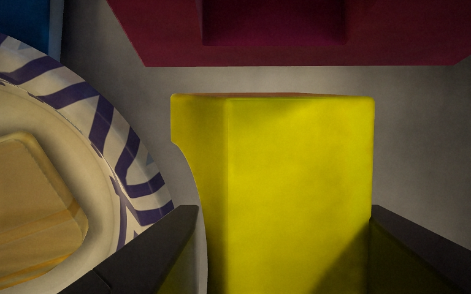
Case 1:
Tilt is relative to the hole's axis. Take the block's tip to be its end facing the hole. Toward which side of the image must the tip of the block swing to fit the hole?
Left

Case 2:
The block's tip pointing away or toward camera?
toward

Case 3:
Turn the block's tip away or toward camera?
away

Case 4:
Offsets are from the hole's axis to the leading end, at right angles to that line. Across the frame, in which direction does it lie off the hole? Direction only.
left

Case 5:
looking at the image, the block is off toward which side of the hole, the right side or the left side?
the left side

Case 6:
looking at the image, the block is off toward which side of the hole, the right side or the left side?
the left side
